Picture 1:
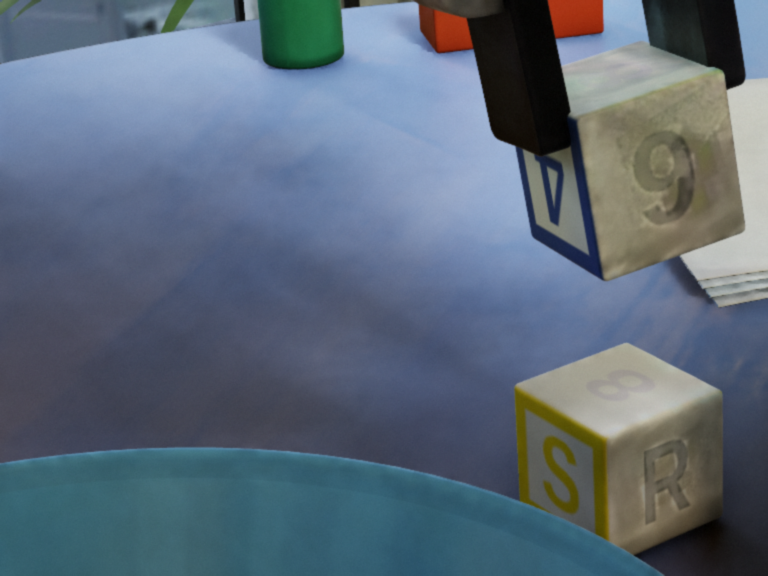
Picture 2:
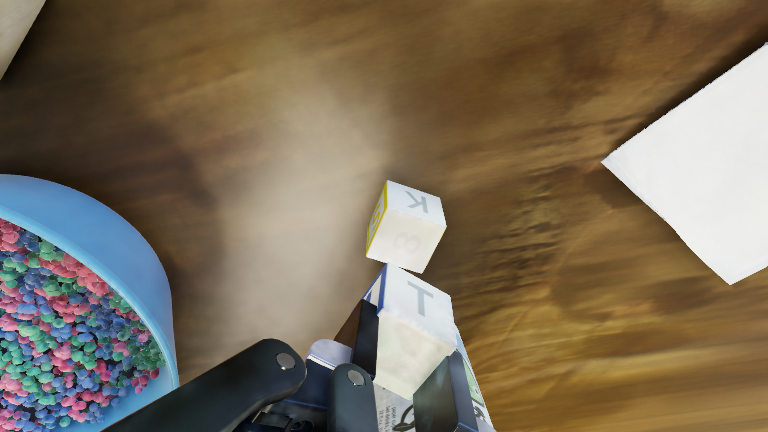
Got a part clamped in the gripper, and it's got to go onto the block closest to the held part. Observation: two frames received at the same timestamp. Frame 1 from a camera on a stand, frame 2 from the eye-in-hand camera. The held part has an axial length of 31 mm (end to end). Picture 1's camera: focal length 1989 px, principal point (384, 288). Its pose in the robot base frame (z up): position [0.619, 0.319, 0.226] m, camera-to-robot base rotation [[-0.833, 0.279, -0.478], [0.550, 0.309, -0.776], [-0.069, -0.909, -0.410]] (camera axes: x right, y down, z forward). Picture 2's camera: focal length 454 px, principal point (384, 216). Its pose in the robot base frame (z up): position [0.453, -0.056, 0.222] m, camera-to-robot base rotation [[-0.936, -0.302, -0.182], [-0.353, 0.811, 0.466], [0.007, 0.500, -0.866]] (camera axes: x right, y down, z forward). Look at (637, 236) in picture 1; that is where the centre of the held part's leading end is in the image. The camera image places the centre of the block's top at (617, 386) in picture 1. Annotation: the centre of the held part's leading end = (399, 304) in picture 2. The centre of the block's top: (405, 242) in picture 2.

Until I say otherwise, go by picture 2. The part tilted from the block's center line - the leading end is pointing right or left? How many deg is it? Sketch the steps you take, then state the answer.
Leading end at (399, 304)
30 mm back along its center line: (398, 354)
If it were straight, that would be at (403, 362)
The difference has a component of 3.9 px left
At about 2.89 px/mm, that's 3.9 / 2.89 = 1.3 mm
Its tail end leans asin(1.3 / 30) = 2° that way, so its leading end points right
Final answer: Right, 2°
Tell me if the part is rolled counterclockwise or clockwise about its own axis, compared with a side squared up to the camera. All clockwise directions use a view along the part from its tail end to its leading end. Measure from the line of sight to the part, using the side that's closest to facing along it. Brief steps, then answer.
Across its leading end, its midline runs from (368, 287) to (430, 321)
Square to the camera, that would run from (362, 303) to (436, 305)
So it's rolled about 31° clockwise
Final answer: Clockwise
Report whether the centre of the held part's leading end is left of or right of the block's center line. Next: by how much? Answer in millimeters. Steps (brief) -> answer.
Leading end at (399, 304), block at (405, 242)
Gap along the axis ≈ 34.7 mm
Pushed straight on, it lands at (397, 255)
Its miss has a component of 9.5 px left
Scale that way ≈ 2.14 px/mm
Offset = 9.5 / 2.14 = 4.4 mm
Final answer: Left, 4.4 mm
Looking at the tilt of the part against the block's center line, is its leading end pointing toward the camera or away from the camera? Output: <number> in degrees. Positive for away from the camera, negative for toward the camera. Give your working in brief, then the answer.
Leading end at (399, 304)
30 mm back along its center line: (398, 354)
If it were straight, that would be at (403, 362)
The difference has a component of 7.4 px toward the camera
At about 2.05 px/mm, that's 7.4 / 2.05 = 3.6 mm
Its tail end leans asin(3.6 / 30) = 7° that way, so its leading end points away from the camera
Final answer: 7
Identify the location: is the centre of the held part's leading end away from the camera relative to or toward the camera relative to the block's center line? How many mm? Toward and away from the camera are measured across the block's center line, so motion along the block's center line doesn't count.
Away, 6.9 mm
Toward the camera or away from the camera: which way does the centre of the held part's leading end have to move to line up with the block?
Toward
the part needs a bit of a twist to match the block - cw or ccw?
ccw
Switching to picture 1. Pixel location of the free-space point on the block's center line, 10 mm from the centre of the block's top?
(616, 340)
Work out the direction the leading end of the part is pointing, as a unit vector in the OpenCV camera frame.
[0.19, 0.90, 0.38]
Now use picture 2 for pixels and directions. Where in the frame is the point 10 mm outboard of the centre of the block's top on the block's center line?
(406, 254)
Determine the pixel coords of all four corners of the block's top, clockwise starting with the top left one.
(387, 206), (448, 226), (422, 275), (364, 257)
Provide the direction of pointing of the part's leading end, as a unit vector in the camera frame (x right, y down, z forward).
[0.05, -0.40, 0.92]
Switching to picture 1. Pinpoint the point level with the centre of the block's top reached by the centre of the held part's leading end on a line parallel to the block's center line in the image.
(640, 402)
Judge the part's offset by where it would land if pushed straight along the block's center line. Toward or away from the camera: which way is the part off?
Toward the camera
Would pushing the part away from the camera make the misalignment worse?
No
